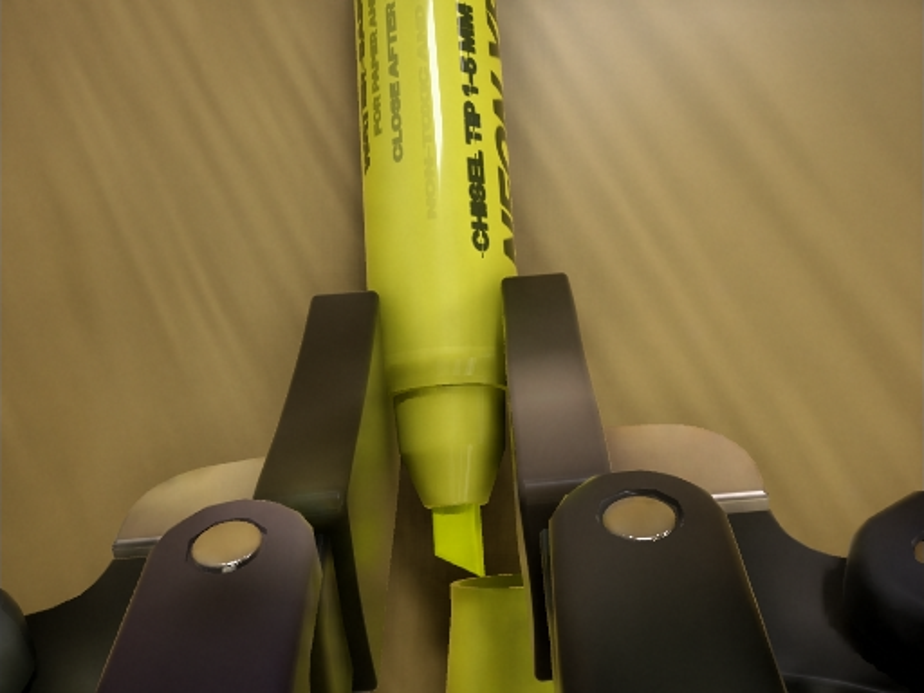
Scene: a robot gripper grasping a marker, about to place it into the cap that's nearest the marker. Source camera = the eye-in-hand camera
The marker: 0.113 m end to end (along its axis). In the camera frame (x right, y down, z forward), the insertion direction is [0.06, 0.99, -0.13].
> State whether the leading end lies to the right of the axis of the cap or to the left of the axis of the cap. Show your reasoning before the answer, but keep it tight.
Leading end at [469, 576], cap at [514, 580]
Gap along the axis ≈ 1.7 mm
Pushed straight in, it lands at [470, 593]
Its miss has a component of 44.8 px left
Scale that way ≈ 9.06 px/mm
Offset = 44.8 / 9.06 = 4.9 mm
=> Left
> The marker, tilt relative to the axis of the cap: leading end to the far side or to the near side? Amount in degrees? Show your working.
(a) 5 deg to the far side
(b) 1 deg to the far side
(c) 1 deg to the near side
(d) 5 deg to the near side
If it were straight, the marker would be seen about 84° from end-on
It's seen about 89° from end-on
Its rear end leans 89 - 84 = 5° to the far side, so its leading end points to the near side
=> d
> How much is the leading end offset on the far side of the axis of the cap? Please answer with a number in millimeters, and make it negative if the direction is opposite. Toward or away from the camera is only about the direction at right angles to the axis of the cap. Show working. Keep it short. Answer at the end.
Leading end at [469, 576], cap at [514, 580]
Gap along the axis ≈ 1.7 mm
Pushed straight in, it lands at [470, 593]
Its miss has a component of 10.2 px to the near side
Scale that way ≈ 1.06 px/mm
Offset = 10.2 / 1.06 = 9.6 mm
=> -9.6
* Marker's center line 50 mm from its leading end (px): [441, 135]
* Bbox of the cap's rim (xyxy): [457, 573, 570, 587]
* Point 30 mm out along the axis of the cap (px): [498, 323]
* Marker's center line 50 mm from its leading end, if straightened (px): [443, 122]
